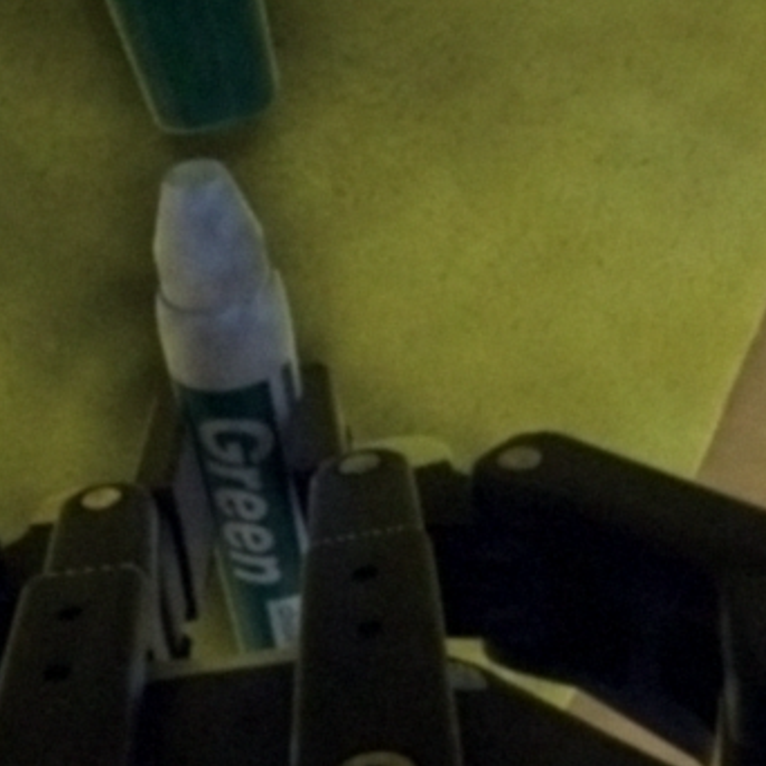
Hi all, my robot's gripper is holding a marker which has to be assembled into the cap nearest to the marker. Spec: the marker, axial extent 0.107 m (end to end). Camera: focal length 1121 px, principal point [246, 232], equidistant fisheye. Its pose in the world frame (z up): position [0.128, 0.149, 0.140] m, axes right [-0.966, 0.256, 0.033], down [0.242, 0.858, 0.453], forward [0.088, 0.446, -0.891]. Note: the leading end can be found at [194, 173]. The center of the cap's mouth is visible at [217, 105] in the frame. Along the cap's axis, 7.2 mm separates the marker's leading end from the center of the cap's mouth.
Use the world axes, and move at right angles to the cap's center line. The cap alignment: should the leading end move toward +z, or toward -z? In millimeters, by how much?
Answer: 2.1 mm -z
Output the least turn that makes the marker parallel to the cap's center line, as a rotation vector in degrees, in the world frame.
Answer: [1, 0, 6]
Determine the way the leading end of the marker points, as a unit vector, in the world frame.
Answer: [-0.10, -0.99, 0.03]
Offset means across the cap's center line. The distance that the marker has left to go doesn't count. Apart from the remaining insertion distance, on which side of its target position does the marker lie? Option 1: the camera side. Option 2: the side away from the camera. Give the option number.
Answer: 1
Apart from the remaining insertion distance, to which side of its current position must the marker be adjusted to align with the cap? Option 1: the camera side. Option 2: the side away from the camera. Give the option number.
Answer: 2
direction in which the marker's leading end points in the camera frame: [-0.16, -0.86, -0.48]
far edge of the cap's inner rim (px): [211, 87]
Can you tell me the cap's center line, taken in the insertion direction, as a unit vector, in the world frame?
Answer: [0.00, -1.00, 0.01]
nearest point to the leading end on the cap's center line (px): [232, 156]
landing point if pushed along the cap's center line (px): [178, 122]
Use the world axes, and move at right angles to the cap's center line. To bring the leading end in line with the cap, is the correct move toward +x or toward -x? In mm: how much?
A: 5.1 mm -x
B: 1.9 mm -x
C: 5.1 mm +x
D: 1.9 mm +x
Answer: A
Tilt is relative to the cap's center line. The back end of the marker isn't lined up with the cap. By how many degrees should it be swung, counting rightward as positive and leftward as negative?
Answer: +5.4°
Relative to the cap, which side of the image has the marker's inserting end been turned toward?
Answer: Right
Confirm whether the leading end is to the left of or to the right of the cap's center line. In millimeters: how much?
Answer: 5.3 mm left
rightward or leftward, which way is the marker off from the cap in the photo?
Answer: leftward
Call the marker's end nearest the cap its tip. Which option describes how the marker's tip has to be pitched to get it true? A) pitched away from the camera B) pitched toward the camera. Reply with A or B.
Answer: A
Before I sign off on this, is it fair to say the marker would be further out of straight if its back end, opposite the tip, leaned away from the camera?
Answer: Yes
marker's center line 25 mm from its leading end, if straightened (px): [244, 333]
